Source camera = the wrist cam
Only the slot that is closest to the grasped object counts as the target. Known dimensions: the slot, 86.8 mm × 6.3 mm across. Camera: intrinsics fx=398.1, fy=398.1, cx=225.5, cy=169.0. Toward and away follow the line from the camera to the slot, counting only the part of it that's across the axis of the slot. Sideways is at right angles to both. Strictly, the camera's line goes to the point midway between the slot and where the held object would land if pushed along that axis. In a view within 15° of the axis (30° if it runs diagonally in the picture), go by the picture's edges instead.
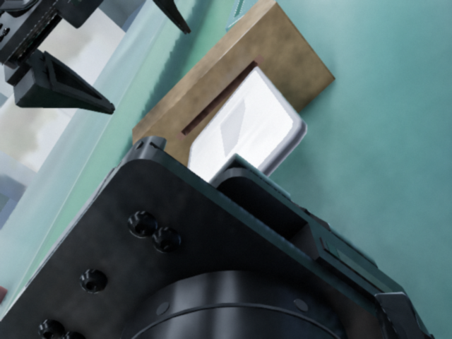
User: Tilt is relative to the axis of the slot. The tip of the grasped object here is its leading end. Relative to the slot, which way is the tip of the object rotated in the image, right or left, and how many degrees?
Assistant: Right, 5.5 degrees

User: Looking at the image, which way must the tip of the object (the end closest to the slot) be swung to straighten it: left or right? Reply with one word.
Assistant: left

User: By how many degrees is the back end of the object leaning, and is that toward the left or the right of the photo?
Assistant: 5.5°, toward the left.

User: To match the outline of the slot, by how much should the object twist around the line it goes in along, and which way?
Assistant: Clockwise, 7.3°.

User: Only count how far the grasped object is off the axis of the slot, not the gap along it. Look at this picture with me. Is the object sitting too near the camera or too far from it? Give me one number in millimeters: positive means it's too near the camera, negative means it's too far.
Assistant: -2 mm

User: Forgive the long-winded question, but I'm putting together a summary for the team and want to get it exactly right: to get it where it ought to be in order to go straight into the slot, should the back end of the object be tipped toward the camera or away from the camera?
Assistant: Away

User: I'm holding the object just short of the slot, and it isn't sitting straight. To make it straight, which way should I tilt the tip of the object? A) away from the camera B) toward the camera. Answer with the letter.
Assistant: B

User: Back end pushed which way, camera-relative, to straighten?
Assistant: Away from the camera.
